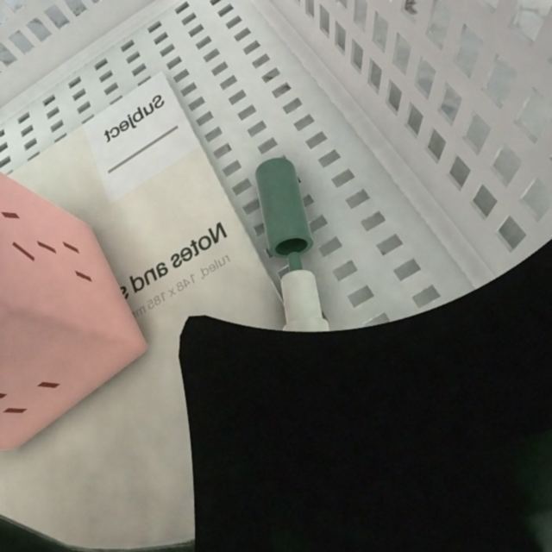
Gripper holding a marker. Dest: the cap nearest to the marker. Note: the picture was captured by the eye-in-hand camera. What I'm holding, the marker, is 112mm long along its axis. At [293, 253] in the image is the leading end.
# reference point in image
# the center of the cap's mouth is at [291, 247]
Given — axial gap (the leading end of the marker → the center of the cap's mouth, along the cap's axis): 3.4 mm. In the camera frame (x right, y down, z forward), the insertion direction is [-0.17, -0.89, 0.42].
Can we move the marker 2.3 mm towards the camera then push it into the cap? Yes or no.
No. That move goes the wrong way. Swing the marker's tail end 3 deg right and 3 deg away from the camera, pivoting on its leading end. Shift the marker 2.3 mm away from the camera. Then push it straight in.
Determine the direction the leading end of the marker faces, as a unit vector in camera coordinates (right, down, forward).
[-0.12, -0.88, 0.46]
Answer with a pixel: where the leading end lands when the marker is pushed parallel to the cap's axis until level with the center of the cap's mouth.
[291, 243]
